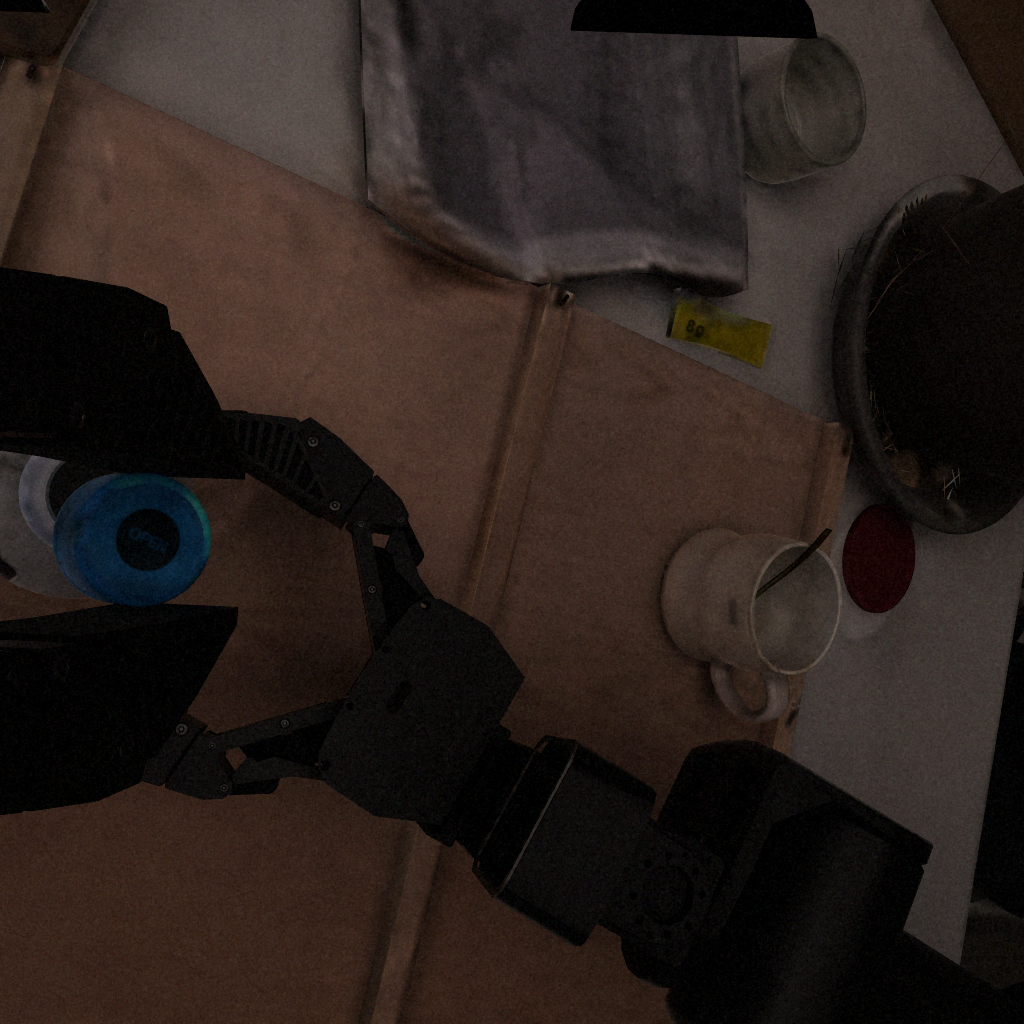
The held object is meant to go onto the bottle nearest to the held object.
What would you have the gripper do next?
Tilt the held object's back end 11° to the left and 2° toward the bottom of the picture, pivoting on its leading end. Shift the held object 4 mm to the left and 10 mm toward the top of the picture. Then push it straight on.
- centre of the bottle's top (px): (98, 495)
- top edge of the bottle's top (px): (97, 444)
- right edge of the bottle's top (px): (153, 494)
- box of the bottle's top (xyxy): [40, 444, 152, 545]
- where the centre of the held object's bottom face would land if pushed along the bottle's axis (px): (117, 535)
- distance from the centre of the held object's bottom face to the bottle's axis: 11 mm
